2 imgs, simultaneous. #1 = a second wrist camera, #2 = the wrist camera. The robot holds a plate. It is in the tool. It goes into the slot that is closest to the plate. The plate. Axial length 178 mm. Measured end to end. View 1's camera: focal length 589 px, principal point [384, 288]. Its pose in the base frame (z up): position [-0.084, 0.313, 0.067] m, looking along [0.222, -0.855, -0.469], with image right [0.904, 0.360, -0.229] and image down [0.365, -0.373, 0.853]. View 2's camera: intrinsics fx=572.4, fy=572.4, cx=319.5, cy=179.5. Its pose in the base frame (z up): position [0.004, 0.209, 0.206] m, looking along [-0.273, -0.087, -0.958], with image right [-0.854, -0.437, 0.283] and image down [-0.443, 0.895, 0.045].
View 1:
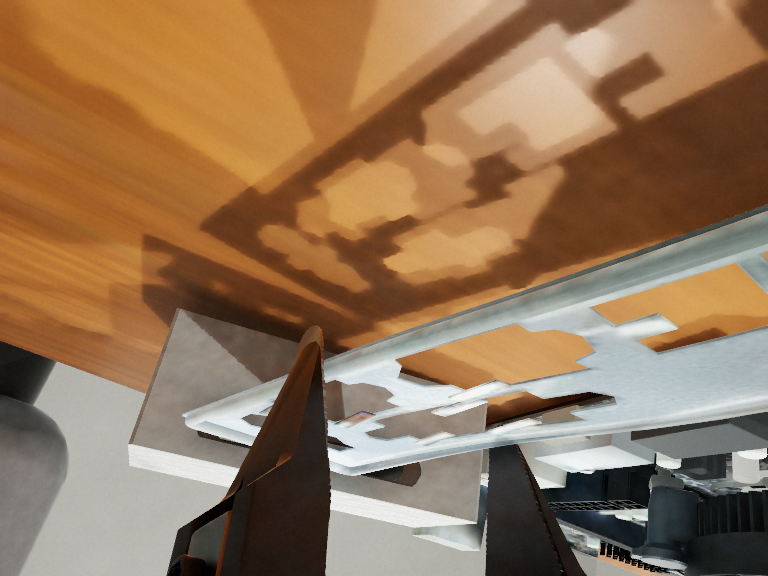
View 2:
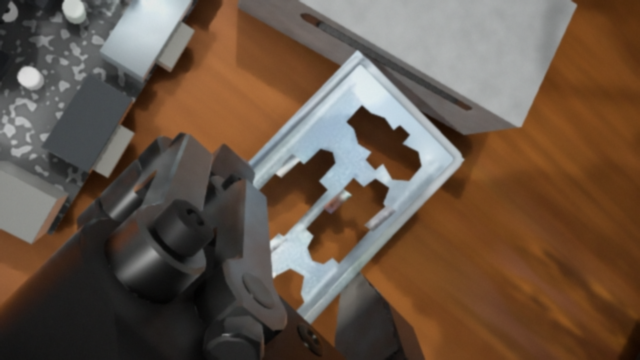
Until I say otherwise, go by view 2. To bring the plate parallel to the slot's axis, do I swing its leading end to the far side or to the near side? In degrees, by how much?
near side, 1°

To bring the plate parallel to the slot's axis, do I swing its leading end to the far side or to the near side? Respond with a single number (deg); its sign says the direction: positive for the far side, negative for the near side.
-1

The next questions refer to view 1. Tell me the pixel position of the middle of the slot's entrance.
[315, 452]

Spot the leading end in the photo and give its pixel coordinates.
[272, 449]

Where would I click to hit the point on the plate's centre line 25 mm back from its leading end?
[327, 435]

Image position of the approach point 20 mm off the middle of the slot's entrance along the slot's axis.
[336, 441]

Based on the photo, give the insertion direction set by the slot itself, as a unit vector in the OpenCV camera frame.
[-0.36, 0.37, 0.85]

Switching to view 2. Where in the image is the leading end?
[415, 104]

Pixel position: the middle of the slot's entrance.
[388, 63]

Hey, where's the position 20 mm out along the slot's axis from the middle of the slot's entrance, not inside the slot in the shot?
[362, 117]

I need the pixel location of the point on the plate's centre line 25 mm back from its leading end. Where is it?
[361, 159]

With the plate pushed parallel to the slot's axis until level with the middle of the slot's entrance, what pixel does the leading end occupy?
[426, 80]

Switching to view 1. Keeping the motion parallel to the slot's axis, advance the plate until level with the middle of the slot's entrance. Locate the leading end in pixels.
[266, 453]

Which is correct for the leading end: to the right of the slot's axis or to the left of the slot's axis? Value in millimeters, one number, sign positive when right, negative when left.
-13.4

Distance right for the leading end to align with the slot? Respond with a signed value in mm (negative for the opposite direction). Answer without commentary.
13.4

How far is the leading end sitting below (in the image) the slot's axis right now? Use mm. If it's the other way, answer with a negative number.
0.9

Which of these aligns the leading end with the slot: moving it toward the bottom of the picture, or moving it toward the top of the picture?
up
